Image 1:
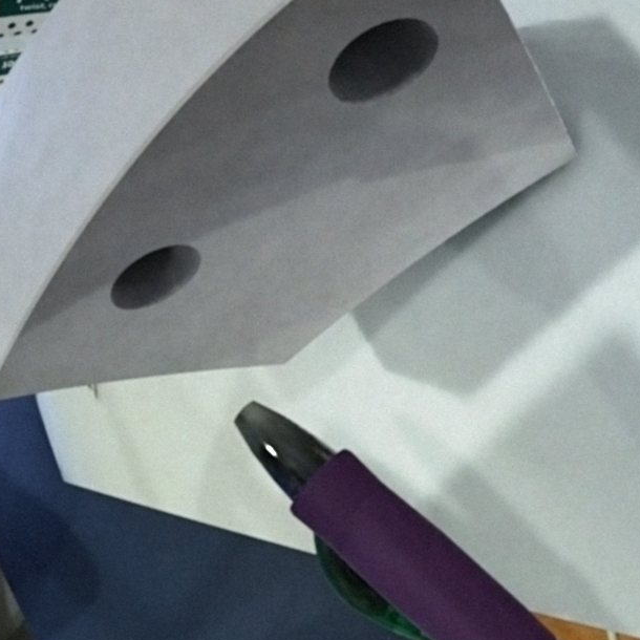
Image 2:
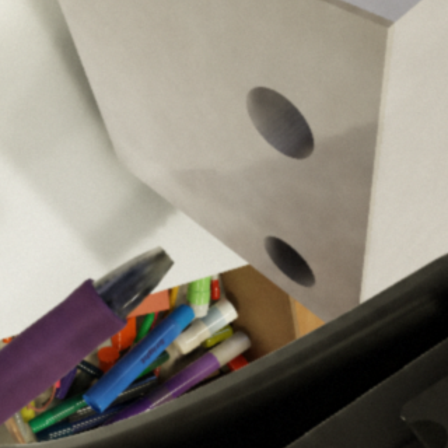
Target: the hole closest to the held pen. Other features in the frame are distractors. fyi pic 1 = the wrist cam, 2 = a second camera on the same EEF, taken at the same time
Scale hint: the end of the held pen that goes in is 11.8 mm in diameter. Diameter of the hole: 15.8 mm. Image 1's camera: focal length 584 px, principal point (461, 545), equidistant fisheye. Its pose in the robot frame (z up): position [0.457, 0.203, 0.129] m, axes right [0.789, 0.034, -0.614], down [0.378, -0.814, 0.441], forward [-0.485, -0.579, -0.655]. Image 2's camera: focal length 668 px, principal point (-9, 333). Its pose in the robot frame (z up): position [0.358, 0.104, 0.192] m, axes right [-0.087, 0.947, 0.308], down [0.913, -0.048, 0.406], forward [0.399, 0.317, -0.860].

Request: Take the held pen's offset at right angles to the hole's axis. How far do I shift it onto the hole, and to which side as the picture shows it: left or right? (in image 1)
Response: 3 mm to the left

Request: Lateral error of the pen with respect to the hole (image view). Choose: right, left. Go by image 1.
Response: Right

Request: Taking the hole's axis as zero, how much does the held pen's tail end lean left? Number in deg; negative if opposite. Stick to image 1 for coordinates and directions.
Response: -17.0

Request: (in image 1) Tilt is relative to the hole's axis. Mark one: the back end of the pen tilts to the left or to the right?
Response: right

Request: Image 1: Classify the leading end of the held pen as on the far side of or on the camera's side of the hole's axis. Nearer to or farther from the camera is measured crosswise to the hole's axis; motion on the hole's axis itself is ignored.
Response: camera's side
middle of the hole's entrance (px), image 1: (156, 278)
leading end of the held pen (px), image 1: (244, 412)
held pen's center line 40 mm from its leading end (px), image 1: (457, 607)
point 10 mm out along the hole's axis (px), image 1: (179, 326)
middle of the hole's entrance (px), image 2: (278, 123)
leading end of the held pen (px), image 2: (167, 253)
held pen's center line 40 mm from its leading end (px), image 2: (8, 382)
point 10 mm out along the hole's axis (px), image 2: (235, 160)
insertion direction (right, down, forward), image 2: [0.76, -0.64, -0.03]
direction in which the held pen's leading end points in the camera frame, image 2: [0.72, -0.61, -0.32]
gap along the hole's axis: 29 mm
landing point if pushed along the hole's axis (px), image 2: (290, 150)
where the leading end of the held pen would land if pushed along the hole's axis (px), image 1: (163, 254)
